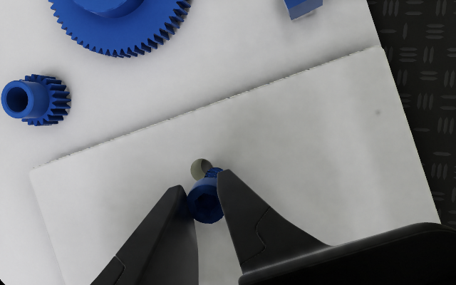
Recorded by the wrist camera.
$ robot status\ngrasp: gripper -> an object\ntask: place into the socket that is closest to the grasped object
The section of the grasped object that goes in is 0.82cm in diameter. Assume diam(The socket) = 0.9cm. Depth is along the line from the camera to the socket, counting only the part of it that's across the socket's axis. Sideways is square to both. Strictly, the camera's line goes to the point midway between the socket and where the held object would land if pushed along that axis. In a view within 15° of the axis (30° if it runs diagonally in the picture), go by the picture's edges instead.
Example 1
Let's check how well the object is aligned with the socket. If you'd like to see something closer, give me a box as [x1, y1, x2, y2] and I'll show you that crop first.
[180, 110, 280, 210]
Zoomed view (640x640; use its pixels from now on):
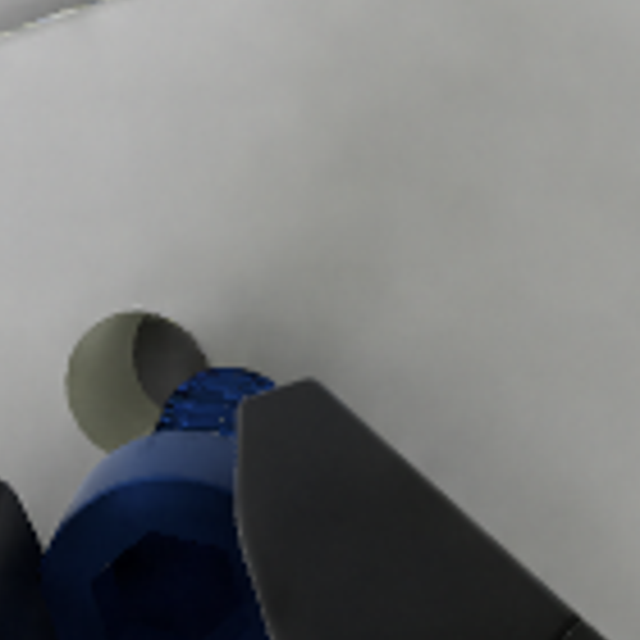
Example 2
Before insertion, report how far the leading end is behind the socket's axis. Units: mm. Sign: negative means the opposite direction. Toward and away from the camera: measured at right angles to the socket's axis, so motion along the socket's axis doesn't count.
-4
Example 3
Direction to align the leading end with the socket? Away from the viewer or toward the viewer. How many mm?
4 mm away
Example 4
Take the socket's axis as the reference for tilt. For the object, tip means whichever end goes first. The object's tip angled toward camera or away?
away
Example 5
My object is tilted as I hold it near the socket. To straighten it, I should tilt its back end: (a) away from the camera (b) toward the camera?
a
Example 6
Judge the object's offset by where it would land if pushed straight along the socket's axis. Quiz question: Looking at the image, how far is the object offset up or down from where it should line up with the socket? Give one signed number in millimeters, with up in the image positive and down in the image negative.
-5 mm
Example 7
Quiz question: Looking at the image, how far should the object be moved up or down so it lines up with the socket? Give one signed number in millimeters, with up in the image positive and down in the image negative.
+5 mm
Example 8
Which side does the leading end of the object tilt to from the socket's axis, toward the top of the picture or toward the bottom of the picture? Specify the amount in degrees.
11° up
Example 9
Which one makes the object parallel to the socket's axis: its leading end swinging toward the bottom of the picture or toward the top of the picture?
Down
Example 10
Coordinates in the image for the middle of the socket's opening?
(138, 386)
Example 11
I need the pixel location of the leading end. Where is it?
(230, 431)
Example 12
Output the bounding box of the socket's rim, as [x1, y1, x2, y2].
[66, 312, 211, 460]
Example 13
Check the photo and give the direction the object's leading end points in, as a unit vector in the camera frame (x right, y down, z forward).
[0.07, -0.21, 0.97]
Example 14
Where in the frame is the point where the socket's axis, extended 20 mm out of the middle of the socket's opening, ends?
(28, 442)
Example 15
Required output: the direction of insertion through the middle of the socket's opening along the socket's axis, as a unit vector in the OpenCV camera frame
[0.22, -0.08, 0.97]
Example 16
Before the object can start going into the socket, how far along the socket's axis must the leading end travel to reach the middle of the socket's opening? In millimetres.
2 mm
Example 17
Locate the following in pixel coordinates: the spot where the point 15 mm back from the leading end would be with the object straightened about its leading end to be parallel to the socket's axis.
(159, 478)
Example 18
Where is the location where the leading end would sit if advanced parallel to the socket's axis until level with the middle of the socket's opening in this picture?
(239, 426)
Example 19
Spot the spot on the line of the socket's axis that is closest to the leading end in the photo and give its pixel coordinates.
(128, 391)
